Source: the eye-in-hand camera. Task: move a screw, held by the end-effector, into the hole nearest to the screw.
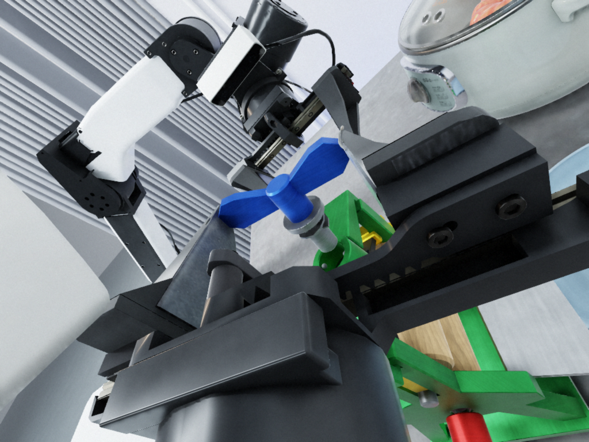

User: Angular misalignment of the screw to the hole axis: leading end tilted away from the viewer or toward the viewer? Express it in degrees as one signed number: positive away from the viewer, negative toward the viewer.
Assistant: 5.4
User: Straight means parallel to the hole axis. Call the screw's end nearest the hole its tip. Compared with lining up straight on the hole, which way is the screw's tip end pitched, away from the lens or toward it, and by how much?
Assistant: Away from the lens, 5.4°
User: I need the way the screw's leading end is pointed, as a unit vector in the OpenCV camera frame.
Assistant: [0.56, 0.62, 0.55]
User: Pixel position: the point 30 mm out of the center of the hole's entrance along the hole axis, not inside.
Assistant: (294, 232)
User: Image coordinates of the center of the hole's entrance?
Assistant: (330, 256)
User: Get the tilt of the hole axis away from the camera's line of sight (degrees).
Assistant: 52.2
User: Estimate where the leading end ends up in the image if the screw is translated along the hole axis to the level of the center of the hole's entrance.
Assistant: (335, 249)
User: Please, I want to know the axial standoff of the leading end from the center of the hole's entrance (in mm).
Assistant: 5
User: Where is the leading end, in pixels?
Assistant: (329, 245)
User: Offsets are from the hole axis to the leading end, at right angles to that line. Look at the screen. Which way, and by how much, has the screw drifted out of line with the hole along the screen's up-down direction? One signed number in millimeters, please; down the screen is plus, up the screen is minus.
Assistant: -5 mm
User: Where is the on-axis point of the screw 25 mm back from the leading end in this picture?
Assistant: (306, 218)
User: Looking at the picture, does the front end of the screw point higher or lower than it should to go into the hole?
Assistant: lower
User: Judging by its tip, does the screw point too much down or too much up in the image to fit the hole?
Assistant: down
